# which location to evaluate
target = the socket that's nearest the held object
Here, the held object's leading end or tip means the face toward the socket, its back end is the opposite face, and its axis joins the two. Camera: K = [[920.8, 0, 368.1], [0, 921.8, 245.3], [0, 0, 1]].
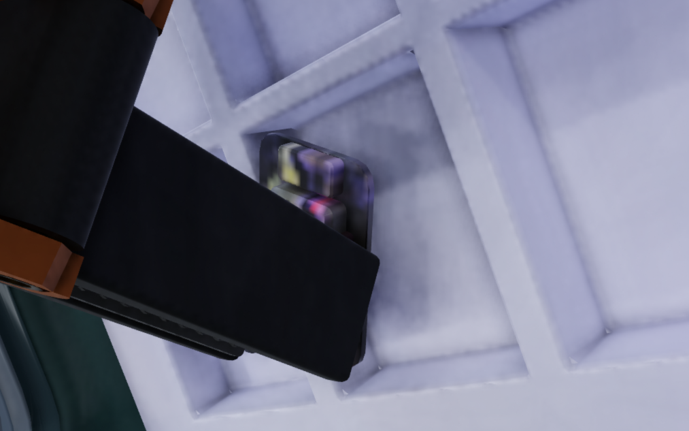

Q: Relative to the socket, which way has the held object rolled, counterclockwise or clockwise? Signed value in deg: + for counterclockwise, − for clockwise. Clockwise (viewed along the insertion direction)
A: -31

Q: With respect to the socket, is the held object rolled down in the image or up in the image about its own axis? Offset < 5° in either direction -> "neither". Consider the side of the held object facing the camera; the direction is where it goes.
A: Down

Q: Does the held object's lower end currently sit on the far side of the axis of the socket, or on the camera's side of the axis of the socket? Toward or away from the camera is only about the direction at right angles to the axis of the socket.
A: Far side

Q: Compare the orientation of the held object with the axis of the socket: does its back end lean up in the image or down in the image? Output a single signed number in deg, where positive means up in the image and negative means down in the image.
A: -1

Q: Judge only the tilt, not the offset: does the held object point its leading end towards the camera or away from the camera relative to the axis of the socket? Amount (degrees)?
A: Away, 1°

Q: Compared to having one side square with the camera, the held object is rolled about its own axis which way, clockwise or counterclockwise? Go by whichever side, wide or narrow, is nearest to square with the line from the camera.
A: Clockwise

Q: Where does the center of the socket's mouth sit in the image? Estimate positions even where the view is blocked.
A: (370, 243)

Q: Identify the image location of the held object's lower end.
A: (314, 250)

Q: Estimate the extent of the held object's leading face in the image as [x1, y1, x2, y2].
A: [264, 127, 375, 371]

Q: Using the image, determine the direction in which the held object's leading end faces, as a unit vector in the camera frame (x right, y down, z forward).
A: [0.65, -0.29, 0.70]

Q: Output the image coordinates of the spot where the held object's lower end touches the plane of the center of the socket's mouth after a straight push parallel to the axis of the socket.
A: (330, 243)
